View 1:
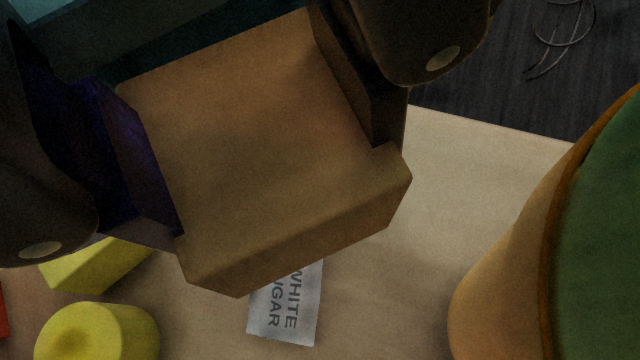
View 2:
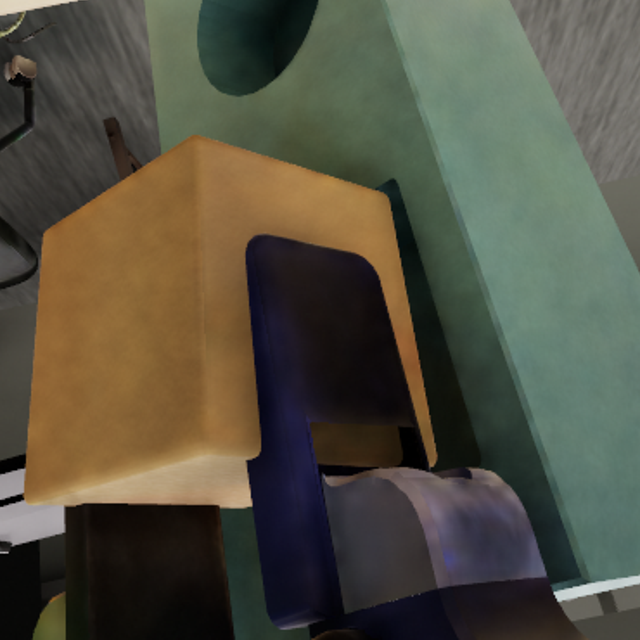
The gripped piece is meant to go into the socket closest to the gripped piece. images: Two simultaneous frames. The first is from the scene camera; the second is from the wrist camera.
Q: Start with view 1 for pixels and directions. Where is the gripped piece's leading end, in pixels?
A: x=235, y=90
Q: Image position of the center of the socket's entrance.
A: x=229, y=77
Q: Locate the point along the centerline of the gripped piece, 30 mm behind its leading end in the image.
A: x=295, y=218
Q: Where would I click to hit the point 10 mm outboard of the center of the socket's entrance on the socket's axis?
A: x=248, y=115
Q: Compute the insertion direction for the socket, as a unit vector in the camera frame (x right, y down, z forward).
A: [-0.44, -0.83, 0.33]
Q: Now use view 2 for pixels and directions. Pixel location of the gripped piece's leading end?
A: x=317, y=350
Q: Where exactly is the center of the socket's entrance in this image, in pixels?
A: x=333, y=357
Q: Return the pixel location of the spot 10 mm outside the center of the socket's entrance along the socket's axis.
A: x=283, y=352
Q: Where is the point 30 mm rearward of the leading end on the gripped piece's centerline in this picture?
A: x=150, y=324
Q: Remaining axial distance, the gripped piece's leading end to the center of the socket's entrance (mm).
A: 3.0 mm
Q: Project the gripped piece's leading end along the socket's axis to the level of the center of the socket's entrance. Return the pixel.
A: x=332, y=352
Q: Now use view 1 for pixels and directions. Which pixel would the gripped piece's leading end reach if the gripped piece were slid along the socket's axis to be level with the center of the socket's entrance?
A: x=230, y=79
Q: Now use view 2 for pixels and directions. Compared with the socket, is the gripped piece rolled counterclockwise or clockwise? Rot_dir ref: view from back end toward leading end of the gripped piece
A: clockwise
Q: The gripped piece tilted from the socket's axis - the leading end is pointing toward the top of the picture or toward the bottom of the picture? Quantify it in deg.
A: down, 2.6°
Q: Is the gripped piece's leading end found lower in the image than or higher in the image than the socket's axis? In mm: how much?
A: higher, 0.7 mm
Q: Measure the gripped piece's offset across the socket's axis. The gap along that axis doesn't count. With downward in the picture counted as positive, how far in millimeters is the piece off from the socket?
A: -0.7 mm
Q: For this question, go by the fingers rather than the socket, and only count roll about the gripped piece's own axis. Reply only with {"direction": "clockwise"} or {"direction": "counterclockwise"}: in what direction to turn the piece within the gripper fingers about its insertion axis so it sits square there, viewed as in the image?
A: {"direction": "counterclockwise"}
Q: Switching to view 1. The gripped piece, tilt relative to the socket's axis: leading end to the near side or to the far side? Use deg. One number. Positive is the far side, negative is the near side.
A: -2.3
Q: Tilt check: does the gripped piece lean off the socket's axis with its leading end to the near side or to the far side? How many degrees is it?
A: near side, 2.3°
